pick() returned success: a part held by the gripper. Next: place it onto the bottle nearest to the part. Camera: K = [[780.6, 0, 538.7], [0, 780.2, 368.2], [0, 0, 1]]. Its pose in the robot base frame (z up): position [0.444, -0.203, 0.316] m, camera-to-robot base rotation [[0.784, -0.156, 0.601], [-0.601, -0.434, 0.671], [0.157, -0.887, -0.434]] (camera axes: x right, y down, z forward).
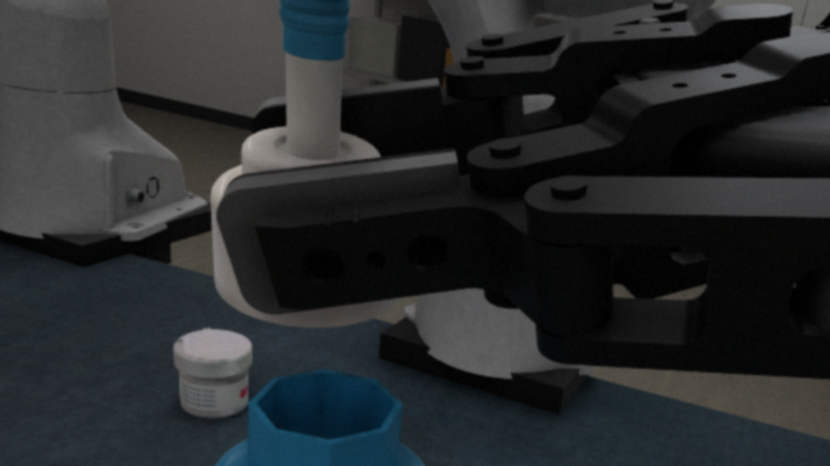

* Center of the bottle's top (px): (327, 403)
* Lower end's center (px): (312, 280)
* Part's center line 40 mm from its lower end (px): (314, 71)
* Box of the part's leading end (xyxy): [214, 240, 403, 327]
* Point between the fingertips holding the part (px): (286, 194)
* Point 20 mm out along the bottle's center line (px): (331, 312)
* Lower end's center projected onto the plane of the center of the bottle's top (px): (308, 383)
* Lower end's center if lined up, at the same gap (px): (332, 297)
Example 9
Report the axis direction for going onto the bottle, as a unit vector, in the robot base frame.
[0.00, 0.00, -1.00]
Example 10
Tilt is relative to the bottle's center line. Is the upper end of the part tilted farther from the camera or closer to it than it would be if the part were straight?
closer
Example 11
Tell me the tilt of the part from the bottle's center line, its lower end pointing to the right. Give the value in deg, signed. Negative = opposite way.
+1
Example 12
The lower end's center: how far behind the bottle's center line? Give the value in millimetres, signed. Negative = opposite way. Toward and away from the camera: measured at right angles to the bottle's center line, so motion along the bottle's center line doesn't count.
+8.3
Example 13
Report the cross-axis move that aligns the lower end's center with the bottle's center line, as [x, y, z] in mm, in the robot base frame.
[0.1, -9.2, 0.0]
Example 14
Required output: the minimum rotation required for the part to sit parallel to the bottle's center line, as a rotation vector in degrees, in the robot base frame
[-6, 4, 0]
